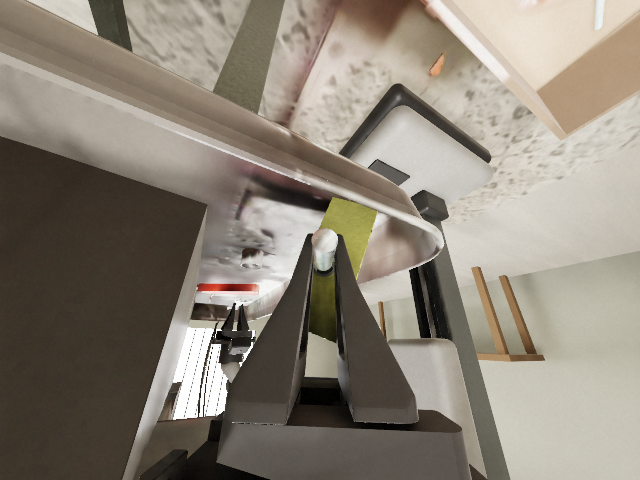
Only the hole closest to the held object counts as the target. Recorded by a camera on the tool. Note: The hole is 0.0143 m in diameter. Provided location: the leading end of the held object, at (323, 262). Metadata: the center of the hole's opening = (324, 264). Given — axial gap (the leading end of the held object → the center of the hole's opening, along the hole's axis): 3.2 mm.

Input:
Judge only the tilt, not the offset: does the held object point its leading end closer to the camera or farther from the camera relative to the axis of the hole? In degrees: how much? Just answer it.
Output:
4.5 deg farther

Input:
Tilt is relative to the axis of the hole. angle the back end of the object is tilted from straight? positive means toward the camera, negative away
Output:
+4.5°
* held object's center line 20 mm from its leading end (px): (323, 253)
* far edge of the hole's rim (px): (322, 255)
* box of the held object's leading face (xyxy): [314, 254, 332, 271]
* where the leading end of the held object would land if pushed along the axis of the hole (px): (323, 264)
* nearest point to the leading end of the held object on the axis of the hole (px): (323, 262)
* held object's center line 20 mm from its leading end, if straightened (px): (321, 251)
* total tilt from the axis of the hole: 5.8 deg
